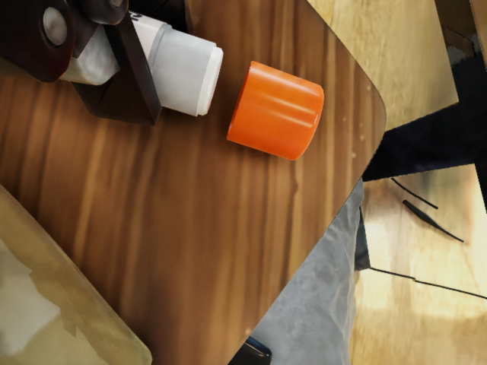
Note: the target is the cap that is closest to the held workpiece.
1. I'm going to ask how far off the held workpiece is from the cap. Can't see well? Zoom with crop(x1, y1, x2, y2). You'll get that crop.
crop(110, 0, 300, 190)
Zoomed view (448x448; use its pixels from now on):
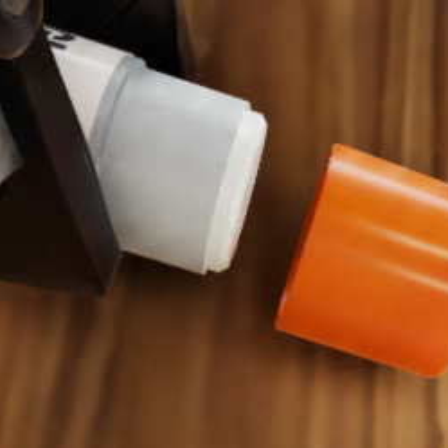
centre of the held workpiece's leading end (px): (248, 198)
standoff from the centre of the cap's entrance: 9.2 mm
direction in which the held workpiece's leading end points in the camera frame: [0.96, 0.27, 0.11]
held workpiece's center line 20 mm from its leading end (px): (110, 154)
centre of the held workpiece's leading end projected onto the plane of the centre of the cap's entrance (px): (309, 219)
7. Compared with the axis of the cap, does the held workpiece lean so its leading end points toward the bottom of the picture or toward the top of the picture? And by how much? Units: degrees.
up, 1°
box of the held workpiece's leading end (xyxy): [226, 117, 270, 274]
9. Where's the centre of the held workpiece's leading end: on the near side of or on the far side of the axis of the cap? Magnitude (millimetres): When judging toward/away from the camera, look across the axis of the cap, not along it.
Can't tell exactly from this view: probably between 23.0 mm to the near side and 5.0 mm to the far side. I'd look again from closer, or from another side.
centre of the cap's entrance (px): (303, 238)
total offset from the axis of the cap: 3.2 mm
